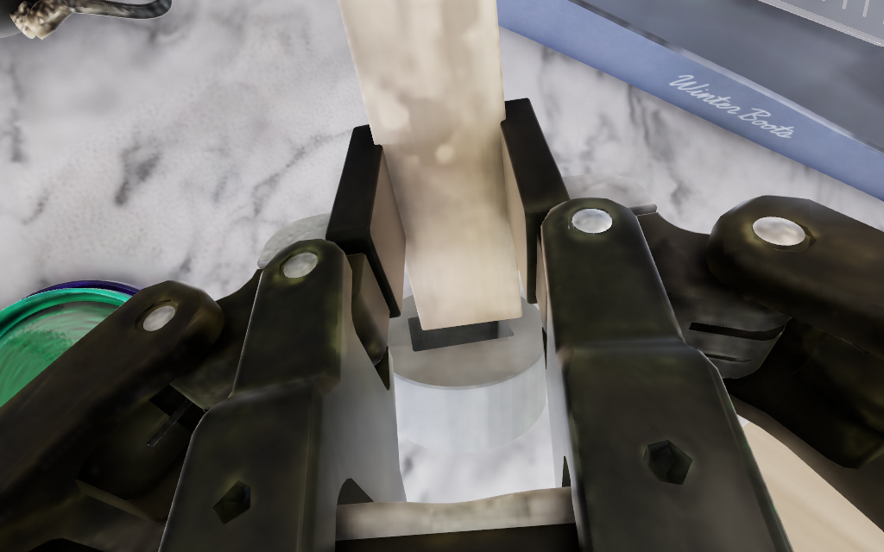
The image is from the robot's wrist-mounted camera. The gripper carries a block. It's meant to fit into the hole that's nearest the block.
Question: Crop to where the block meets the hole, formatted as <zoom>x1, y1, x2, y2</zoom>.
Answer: <zoom>240, 0, 710, 470</zoom>
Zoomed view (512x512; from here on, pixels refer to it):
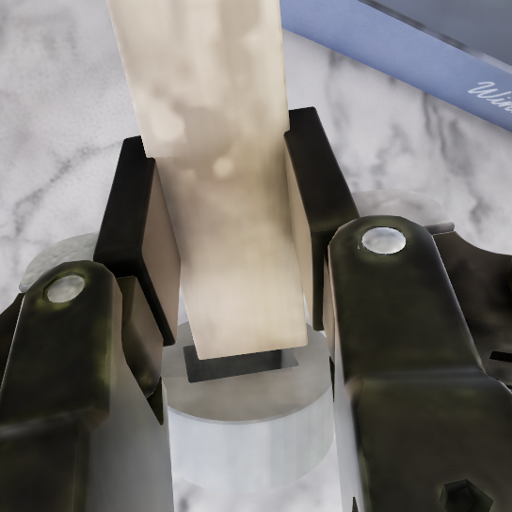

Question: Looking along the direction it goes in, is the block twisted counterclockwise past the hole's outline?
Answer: No.

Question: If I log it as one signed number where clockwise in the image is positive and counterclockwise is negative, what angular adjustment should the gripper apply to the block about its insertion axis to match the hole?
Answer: -10°

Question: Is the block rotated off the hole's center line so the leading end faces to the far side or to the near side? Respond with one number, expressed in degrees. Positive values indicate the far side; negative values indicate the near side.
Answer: +7
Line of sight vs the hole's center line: 56 degrees

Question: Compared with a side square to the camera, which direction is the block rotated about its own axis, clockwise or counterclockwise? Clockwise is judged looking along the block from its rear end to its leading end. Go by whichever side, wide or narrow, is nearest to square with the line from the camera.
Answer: Clockwise
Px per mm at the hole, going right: 4.0
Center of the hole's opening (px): (238, 355)
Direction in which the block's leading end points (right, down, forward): [0.17, 0.82, 0.55]
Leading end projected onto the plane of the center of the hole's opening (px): (252, 358)
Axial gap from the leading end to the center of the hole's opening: 7.0 mm

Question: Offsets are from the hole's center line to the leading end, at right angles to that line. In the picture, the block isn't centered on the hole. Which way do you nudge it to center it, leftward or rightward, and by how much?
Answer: Leftward, 3.4 mm

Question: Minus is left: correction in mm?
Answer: -3.4 mm
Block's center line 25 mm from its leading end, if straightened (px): (245, 236)

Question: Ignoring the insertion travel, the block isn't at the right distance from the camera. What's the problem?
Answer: It's too close to the camera.
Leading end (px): (250, 334)

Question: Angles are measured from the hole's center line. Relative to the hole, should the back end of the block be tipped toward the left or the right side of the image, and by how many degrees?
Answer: Toward the right side, 5 degrees

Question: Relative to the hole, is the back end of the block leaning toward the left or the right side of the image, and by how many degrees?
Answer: Toward the left side, 5 degrees
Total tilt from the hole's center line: 9 degrees
